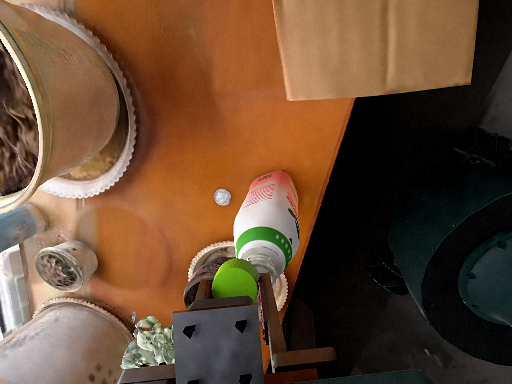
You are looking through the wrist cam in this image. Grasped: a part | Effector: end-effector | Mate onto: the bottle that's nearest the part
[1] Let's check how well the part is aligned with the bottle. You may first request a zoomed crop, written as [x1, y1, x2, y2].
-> [180, 220, 300, 340]
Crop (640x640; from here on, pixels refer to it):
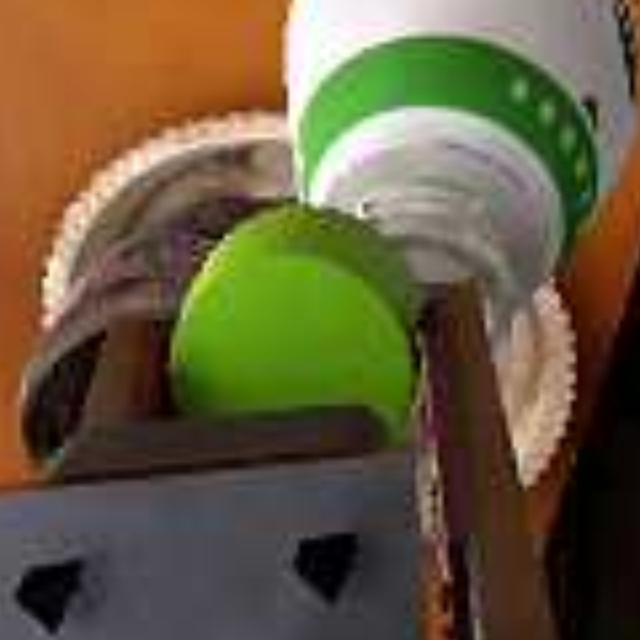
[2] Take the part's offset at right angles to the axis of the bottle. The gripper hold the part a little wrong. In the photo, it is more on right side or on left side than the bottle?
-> Left side
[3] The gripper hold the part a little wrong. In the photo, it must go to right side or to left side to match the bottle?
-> Right side
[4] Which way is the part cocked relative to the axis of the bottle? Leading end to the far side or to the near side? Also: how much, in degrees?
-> Far side, 17°
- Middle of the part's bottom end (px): (309, 319)
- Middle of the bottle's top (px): (418, 310)
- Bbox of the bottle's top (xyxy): [330, 235, 507, 382]
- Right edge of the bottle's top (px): (506, 333)
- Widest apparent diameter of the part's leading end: 238 px
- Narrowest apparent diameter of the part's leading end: 228 px
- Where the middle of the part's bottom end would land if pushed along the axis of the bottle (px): (321, 279)
